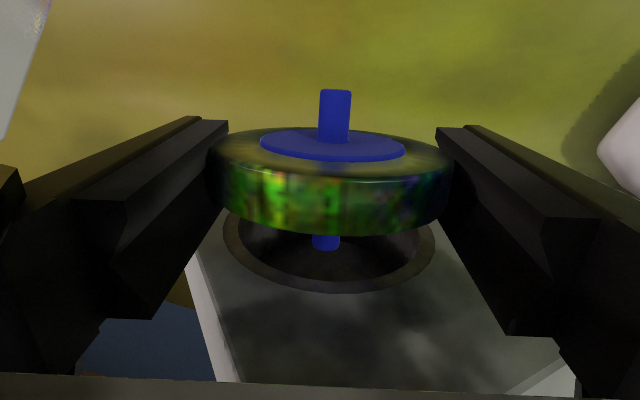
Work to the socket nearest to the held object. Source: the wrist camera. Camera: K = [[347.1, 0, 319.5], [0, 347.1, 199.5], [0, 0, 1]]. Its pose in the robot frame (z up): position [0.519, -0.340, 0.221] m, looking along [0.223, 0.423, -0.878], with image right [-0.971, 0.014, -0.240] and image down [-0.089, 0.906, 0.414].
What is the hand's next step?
Tilt the held object's rear end 6° closer to the camera, pivoting on its leading end. Move the held object 0.6 mm right and 19.6 mm farther from the camera. Then guide it straight in.
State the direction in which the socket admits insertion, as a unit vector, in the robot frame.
[0.08, 1.00, 0.00]
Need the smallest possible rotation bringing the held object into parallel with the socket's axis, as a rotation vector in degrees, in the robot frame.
[-6, 0, -2]
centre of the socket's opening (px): (329, 223)
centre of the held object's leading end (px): (325, 245)
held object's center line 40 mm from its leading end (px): (335, 103)
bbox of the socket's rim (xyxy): [238, 187, 420, 281]
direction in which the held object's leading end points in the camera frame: [-0.05, 0.94, 0.34]
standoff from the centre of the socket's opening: 3.9 mm
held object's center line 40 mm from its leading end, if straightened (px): (336, 105)
